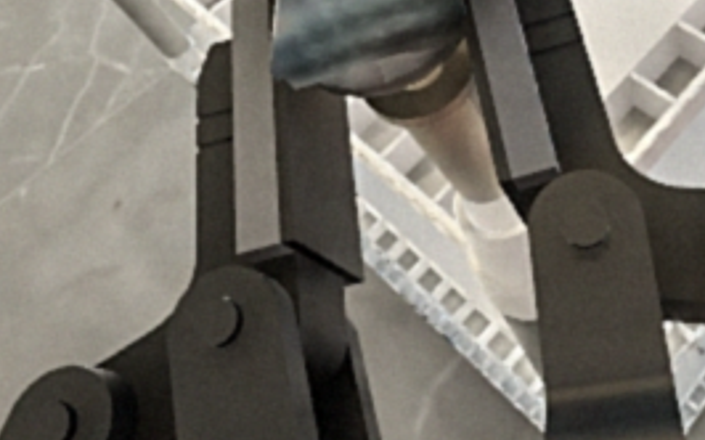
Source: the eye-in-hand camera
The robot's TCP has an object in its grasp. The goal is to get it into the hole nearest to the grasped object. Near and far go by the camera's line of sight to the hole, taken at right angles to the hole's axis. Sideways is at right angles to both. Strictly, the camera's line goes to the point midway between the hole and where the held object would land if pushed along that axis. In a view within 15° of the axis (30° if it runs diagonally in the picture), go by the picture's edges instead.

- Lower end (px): (487, 177)
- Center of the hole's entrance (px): (499, 196)
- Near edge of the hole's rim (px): (512, 227)
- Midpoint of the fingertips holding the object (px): (391, 31)
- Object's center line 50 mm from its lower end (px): (429, 69)
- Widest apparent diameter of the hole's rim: 73 px
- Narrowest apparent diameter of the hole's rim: 65 px
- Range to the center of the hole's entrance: 16.7 cm
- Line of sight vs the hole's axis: 27 degrees
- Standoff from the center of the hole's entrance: 3.0 mm
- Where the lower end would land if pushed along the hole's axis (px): (490, 183)
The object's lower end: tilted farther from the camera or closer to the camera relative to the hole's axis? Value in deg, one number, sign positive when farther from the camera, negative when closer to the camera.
+7
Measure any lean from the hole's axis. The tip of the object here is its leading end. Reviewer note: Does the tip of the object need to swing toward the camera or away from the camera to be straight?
The tip needs to swing 7° toward the camera.
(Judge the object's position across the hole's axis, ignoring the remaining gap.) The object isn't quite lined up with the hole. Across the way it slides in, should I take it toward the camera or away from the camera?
toward
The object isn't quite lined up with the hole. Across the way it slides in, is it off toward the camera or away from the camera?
away
